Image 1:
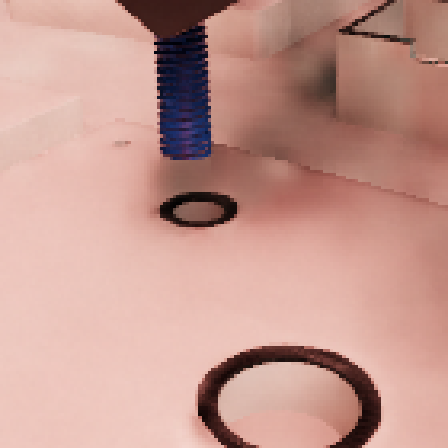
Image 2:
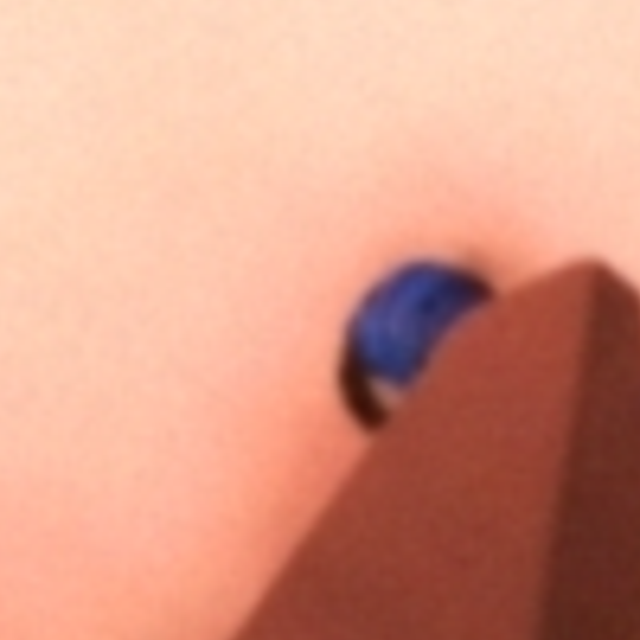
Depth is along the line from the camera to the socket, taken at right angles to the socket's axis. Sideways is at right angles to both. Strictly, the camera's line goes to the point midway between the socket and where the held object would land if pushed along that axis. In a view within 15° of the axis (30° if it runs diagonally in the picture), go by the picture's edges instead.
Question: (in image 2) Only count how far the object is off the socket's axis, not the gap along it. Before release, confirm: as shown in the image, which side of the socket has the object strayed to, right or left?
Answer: Left
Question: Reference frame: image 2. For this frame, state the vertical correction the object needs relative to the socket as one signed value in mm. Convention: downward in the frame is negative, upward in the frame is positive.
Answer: -7.8 mm
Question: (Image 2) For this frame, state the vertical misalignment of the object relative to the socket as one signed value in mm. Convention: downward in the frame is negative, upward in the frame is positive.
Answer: +7.8 mm
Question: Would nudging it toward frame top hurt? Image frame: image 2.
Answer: Yes
